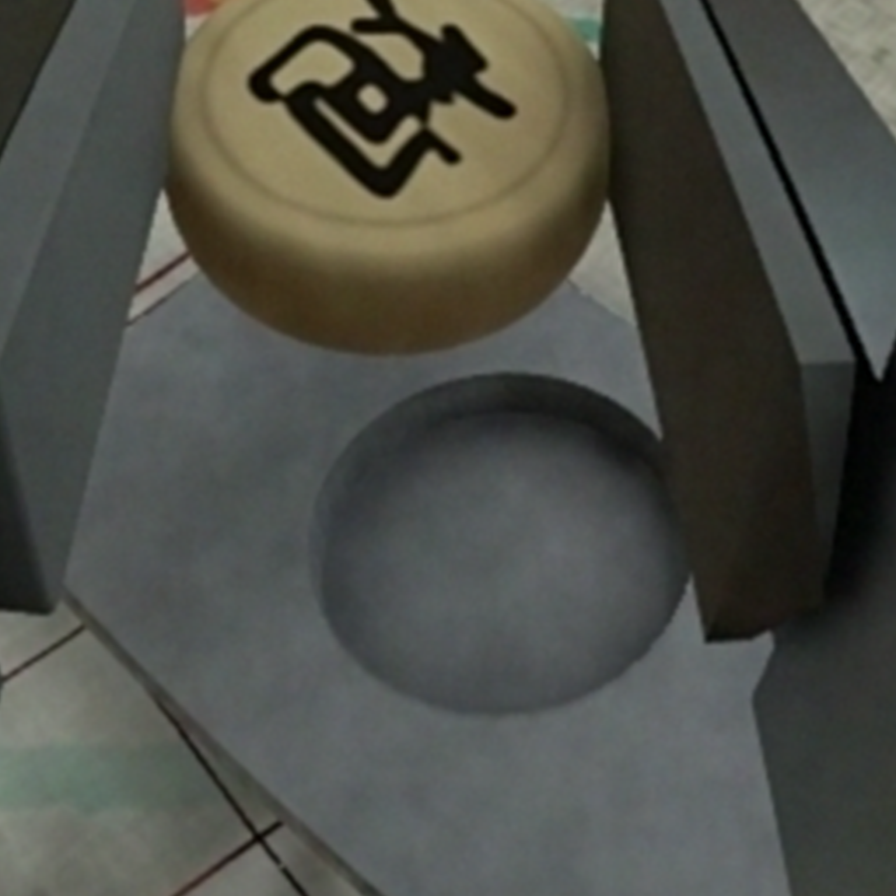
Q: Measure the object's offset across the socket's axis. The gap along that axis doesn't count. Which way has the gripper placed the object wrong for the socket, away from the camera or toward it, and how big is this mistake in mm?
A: Away from the camera, 12.9 mm.
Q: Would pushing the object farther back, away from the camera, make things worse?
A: Yes
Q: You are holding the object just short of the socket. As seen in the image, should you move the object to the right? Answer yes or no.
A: Yes
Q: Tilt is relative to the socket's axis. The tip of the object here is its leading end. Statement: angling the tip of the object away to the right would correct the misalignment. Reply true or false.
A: true
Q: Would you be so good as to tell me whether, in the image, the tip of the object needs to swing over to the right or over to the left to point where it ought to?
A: It needs to swing 8° over to the right.
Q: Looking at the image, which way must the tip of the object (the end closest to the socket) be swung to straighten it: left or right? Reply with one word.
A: right
